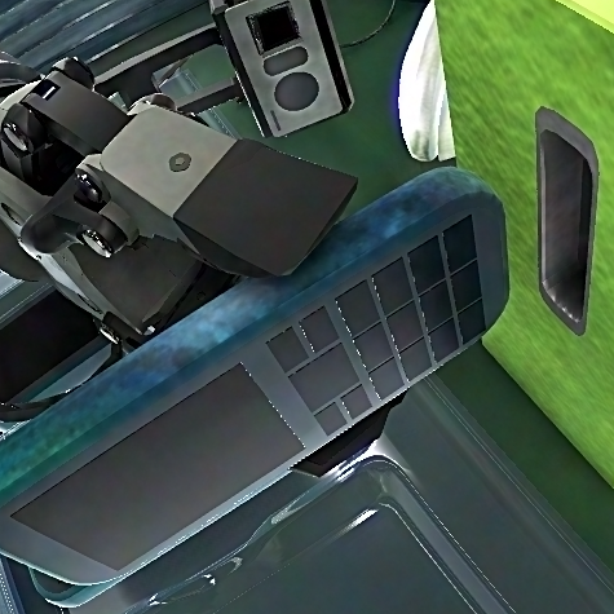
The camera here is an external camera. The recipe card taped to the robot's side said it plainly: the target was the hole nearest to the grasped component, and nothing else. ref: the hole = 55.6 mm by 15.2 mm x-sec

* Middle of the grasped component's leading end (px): [496, 239]
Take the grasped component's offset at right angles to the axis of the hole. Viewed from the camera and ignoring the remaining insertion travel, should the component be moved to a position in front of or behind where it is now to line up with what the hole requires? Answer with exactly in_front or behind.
in_front
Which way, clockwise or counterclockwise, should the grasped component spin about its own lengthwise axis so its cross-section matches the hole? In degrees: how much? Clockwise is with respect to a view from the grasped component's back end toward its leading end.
Counterclockwise, 1°
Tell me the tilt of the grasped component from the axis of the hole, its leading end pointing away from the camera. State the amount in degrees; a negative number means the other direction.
0
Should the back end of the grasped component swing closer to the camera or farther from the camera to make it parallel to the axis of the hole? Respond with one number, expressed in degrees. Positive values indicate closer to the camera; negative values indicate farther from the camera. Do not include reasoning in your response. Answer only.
0
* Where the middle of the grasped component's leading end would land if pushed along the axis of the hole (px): [528, 219]
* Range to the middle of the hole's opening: 14.6 cm
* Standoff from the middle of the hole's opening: 9.3 mm
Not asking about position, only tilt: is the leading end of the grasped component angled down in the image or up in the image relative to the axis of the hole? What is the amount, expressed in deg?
0°
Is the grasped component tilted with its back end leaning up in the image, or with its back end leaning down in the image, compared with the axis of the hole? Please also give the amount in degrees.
0°
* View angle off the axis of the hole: 64°
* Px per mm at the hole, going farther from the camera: 2.0
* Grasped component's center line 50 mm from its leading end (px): [307, 360]
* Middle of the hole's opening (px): [563, 237]
